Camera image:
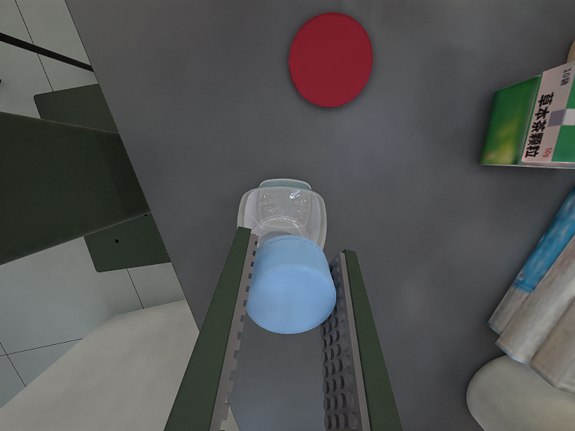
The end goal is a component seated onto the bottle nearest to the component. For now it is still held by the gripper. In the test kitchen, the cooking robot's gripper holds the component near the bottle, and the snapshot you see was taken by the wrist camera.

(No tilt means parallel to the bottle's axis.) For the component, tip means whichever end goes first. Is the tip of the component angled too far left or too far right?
Too far left
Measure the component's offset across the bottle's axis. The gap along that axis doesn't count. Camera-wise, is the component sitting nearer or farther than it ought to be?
nearer
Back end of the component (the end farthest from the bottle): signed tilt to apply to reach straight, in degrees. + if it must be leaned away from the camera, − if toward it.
-13°
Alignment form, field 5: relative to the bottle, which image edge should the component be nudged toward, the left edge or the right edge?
Left edge
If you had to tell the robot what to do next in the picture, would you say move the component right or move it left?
I'd say move it left.
